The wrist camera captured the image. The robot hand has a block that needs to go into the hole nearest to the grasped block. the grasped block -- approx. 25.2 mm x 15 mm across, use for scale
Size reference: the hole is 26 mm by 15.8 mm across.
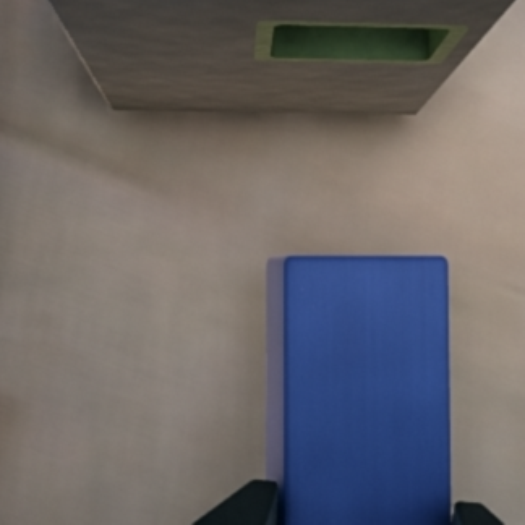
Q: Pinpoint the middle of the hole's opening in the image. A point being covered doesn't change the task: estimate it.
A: (356, 44)

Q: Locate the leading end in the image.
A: (355, 255)

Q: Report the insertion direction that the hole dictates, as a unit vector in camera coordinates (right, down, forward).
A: [-0.01, -0.99, 0.14]

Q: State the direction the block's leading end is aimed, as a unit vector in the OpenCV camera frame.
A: [0.00, -1.00, 0.07]

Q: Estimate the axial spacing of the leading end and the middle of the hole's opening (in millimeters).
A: 32 mm

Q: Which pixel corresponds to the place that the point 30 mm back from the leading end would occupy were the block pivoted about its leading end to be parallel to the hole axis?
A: (357, 457)

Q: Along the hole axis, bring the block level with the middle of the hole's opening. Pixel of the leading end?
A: (352, 51)

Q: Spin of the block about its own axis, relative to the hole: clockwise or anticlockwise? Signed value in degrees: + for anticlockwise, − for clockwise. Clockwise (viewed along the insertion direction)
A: -10

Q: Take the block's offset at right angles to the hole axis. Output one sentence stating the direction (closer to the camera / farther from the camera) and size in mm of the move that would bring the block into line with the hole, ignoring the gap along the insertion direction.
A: Move it 4 mm closer to the camera.

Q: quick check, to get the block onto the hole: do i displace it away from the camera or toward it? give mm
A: toward the camera, 4 mm

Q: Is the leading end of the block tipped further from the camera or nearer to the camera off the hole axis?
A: Nearer

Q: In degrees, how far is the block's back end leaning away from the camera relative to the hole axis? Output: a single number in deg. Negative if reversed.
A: 4

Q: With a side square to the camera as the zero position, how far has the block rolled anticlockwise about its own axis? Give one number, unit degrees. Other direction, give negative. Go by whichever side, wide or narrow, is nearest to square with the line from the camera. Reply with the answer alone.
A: -17

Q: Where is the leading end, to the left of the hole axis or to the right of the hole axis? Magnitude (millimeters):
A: Left, 1 mm

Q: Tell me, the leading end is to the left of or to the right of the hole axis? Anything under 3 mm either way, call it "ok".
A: ok
